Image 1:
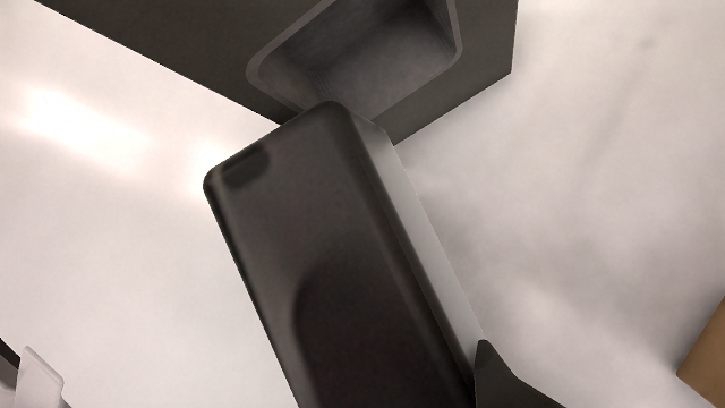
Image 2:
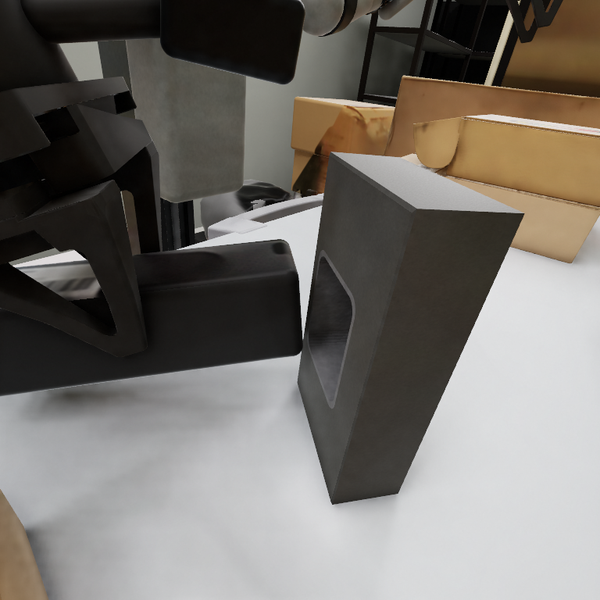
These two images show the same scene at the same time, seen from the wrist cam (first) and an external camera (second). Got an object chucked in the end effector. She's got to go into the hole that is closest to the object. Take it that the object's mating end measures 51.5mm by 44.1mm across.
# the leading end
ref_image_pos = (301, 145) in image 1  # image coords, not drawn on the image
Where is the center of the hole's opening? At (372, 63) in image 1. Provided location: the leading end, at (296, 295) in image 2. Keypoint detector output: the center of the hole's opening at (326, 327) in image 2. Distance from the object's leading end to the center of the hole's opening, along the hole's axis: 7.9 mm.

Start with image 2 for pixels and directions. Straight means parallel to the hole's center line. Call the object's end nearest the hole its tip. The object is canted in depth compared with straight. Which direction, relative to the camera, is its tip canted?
Toward the camera

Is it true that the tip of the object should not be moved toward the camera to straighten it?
Yes

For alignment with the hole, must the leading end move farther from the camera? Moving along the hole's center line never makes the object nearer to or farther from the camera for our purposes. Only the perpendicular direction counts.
no

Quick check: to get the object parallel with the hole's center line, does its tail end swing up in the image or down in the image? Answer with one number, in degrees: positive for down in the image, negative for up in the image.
-6

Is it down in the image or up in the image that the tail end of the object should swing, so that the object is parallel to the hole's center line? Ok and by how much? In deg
up, 6°
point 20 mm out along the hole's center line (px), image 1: (405, 121)
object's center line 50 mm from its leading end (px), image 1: (372, 297)
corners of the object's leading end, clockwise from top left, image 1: (194, 174), (326, 90), (378, 124), (287, 176)
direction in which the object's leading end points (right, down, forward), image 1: [-0.43, -0.90, 0.07]
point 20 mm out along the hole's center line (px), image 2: (283, 329)
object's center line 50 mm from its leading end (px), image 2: (200, 307)
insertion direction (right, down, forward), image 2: [0.97, -0.02, 0.23]
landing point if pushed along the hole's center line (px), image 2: (310, 294)
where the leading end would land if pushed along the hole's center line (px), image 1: (290, 124)

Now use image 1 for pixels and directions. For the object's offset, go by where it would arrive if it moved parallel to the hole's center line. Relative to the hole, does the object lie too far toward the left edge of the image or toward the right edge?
It lies too far toward the left edge.

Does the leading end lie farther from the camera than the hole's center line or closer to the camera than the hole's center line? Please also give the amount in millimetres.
farther, 8 mm

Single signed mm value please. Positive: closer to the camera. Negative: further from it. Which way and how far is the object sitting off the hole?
-8
